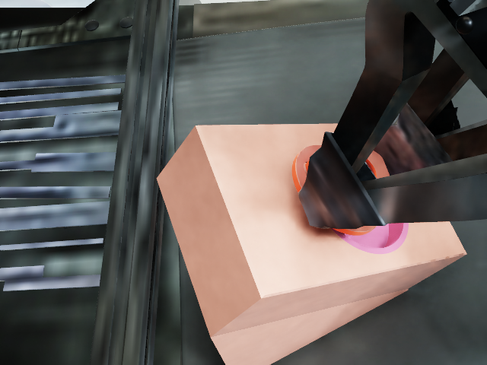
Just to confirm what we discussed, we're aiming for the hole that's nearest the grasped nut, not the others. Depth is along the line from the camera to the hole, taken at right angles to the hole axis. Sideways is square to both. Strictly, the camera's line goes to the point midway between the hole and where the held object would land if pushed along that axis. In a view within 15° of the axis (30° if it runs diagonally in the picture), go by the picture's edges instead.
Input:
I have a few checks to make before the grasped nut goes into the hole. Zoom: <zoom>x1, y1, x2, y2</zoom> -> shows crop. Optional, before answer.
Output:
<zoom>120, 60, 420, 360</zoom>
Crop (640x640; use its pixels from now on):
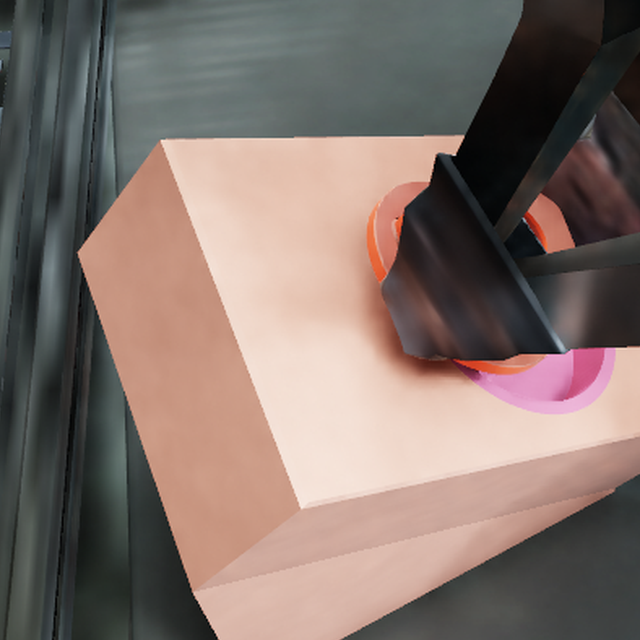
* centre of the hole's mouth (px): (512,295)
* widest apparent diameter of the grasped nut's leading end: 226 px
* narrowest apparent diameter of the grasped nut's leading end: 130 px
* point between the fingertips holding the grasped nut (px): (472,294)
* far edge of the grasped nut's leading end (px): (506,242)
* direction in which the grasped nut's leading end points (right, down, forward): [-0.50, 0.58, 0.64]
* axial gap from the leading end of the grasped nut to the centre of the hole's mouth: 6 mm
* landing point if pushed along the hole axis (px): (435,300)
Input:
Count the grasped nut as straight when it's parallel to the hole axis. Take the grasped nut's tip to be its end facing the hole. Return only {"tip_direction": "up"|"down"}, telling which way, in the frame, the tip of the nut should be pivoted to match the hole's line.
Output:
{"tip_direction": "up"}
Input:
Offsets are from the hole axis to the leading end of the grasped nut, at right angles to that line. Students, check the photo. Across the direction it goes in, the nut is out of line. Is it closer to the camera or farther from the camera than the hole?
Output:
Closer
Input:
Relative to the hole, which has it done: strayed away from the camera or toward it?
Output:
toward
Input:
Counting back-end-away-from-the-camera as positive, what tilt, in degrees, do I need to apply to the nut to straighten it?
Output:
-5 degrees
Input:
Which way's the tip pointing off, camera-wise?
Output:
Toward the camera.
